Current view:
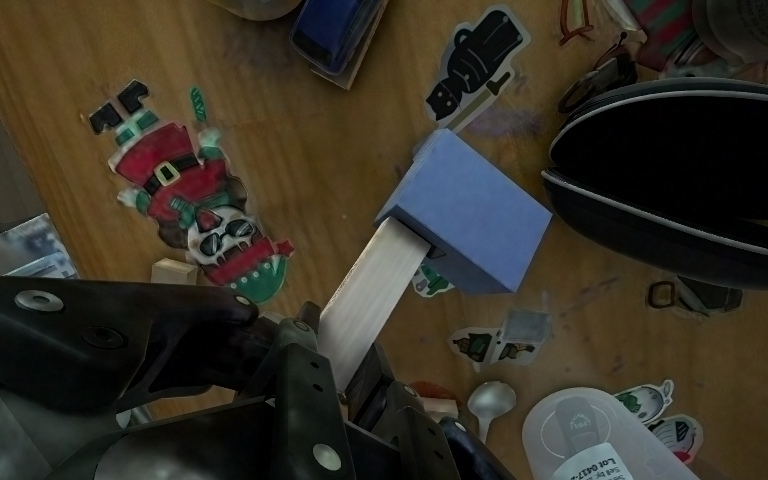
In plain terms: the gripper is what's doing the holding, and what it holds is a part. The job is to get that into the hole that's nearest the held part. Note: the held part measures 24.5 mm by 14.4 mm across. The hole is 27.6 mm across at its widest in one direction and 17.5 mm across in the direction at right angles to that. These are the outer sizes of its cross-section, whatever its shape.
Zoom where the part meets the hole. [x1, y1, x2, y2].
[290, 170, 510, 390]
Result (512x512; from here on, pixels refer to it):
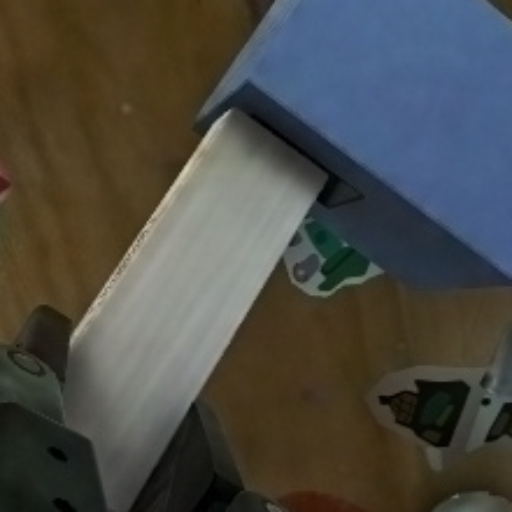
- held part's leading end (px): (271, 147)
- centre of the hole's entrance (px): (293, 164)
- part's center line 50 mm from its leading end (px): (139, 354)
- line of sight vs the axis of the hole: 68°
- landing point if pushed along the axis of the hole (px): (274, 142)

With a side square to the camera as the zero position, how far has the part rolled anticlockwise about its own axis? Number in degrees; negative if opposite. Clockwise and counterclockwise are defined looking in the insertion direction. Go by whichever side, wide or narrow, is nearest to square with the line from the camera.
-10

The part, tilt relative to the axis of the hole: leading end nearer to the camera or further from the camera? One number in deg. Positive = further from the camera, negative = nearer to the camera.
-1

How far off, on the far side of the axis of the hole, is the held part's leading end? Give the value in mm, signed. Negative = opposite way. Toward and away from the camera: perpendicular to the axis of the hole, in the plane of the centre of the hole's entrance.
-4.9

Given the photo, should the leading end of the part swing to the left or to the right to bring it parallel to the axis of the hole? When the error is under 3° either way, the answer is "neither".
neither

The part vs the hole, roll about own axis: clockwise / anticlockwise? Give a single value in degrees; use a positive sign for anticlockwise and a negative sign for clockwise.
+1

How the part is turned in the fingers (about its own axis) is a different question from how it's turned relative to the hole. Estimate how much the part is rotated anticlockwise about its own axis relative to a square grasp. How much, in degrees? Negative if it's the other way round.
+2
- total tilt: 1°
